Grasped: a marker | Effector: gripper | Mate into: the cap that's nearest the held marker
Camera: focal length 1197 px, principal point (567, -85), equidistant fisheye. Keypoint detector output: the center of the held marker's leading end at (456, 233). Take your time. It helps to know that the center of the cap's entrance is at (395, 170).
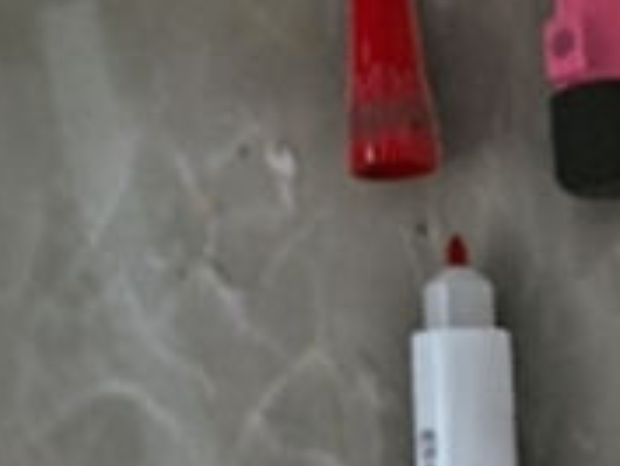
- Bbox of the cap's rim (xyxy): [353, 159, 437, 181]

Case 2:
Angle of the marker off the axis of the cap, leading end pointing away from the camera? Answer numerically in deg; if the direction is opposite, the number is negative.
1
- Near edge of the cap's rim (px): (393, 159)

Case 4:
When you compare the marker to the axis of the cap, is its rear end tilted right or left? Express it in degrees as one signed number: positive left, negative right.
4
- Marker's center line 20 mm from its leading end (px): (462, 368)
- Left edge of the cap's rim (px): (352, 174)
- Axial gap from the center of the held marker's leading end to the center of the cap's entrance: 0.0100 m

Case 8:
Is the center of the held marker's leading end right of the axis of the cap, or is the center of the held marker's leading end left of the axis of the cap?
Right

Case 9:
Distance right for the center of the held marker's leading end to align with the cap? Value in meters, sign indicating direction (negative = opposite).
-0.0080
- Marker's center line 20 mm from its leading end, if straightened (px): (471, 367)
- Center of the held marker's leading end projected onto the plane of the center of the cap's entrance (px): (448, 168)

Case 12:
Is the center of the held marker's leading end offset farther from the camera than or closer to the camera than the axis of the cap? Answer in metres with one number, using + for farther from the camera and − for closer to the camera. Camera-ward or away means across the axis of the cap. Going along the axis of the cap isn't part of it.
0.0017
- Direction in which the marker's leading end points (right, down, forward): [-0.07, -0.89, 0.45]
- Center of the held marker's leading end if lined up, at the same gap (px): (401, 236)
